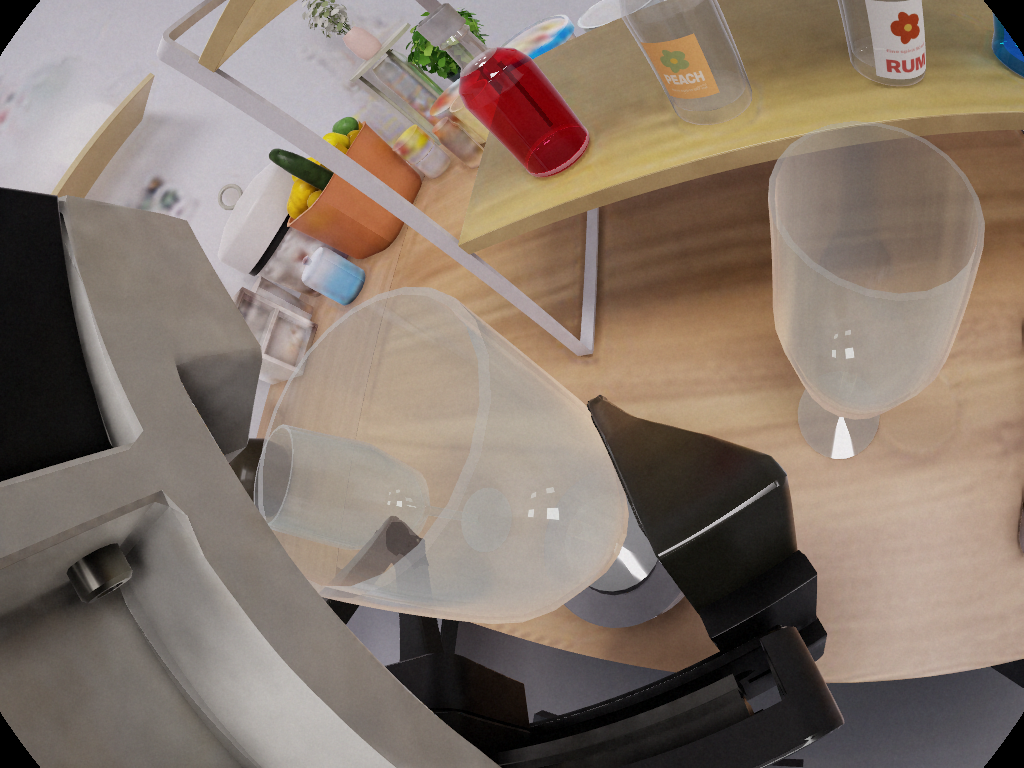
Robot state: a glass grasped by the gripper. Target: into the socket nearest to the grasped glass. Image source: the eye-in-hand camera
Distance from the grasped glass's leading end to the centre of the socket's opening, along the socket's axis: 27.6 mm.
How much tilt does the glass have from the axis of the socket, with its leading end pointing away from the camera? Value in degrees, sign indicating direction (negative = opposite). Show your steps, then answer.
If it were straight, the glass would be seen about 24° from end-on
It's seen about 15° from end-on
Its tail end leans 24 - 15 = 9° nearer to the camera, so its leading end points further from the camera
=> 9

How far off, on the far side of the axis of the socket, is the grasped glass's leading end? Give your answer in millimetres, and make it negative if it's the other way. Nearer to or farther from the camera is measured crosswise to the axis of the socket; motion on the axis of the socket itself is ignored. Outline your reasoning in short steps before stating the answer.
Leading end at (612, 541), socket at (613, 546)
Gap along the axis ≈ 27.6 mm
Pushed straight in, it lands at (628, 542)
Its miss has a component of 15.3 px nearer to the camera
Scale that way ≈ 1.4 px/mm
Offset = 15.3 / 1.4 = 10.9 mm
=> -10.9

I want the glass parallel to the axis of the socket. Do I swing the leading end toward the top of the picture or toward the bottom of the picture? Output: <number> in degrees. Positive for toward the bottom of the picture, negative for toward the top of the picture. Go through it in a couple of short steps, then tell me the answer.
Leading end at (612, 541)
50 mm back along its center line: (587, 532)
If it were straight, that would be at (571, 539)
The difference has a component of 7.5 px toward the top of the picture
At about 2.0 px/mm, that's 7.5 / 2.0 = 3.8 mm
Its tail end leans asin(3.8 / 50) = 4° that way, so its leading end points toward the bottom of the picture
=> -4

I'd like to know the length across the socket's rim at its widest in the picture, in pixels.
97

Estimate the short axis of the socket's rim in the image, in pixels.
89

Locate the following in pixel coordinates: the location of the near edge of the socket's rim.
(660, 547)

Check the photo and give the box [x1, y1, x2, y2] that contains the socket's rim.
[570, 498, 660, 595]

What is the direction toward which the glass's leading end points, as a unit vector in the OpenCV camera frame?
[0.45, 0.43, 0.78]
